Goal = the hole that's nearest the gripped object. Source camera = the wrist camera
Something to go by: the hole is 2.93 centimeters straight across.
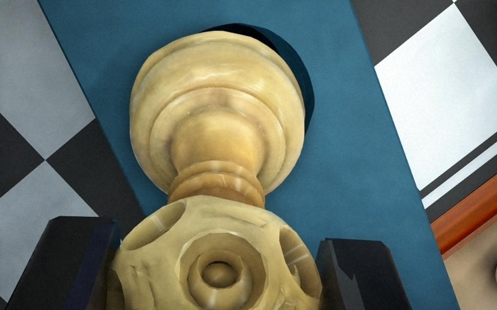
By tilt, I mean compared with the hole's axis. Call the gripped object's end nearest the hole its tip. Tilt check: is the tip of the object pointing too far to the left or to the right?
right
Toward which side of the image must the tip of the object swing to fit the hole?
Left
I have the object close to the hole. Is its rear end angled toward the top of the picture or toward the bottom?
Bottom
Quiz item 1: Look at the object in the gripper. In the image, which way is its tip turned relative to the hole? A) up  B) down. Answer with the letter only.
A
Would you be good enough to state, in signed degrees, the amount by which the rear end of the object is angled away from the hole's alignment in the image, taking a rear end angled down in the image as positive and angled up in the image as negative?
+17°
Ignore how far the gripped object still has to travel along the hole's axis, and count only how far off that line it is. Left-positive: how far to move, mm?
-3.9 mm
